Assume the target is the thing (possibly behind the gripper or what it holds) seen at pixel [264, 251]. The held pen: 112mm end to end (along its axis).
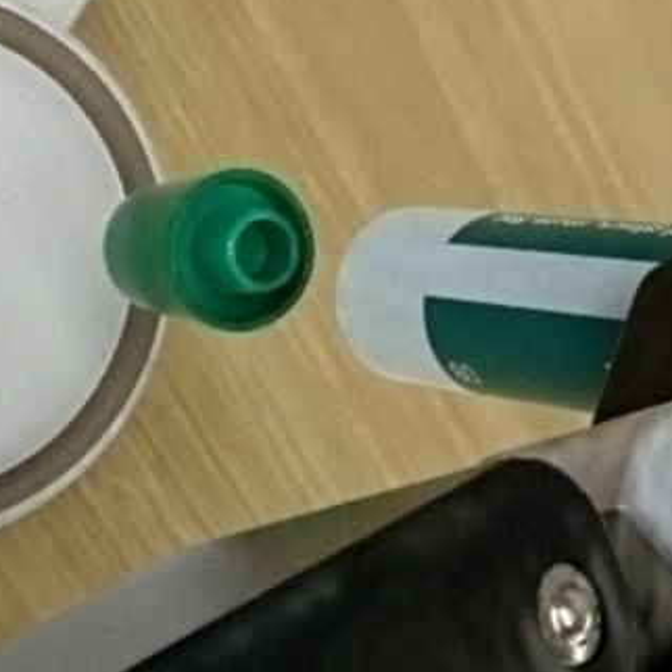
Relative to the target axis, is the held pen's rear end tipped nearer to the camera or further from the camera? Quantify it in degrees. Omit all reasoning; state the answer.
0.8 degrees nearer
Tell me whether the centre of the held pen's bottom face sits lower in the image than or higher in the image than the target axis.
Lower
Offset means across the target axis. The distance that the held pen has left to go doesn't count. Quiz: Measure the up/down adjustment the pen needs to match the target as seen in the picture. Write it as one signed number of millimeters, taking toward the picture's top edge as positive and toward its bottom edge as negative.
+4 mm
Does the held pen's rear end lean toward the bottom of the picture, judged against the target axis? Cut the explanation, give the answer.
Yes
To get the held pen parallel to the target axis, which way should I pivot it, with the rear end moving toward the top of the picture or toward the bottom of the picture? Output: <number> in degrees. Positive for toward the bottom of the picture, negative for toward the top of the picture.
-1.8
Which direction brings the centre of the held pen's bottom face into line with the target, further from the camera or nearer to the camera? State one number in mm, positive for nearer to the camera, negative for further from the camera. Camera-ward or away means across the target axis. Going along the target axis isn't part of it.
6
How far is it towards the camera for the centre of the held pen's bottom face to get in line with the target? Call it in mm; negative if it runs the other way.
6
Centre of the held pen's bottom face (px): (408, 293)
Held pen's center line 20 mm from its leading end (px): (515, 306)
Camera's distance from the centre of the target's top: 22.8 cm
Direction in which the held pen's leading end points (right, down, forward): [-0.47, -0.05, 0.88]
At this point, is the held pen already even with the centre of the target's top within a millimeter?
No
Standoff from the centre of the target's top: 21 mm
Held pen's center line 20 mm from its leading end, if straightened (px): (518, 300)
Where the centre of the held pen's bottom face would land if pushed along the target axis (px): (310, 287)
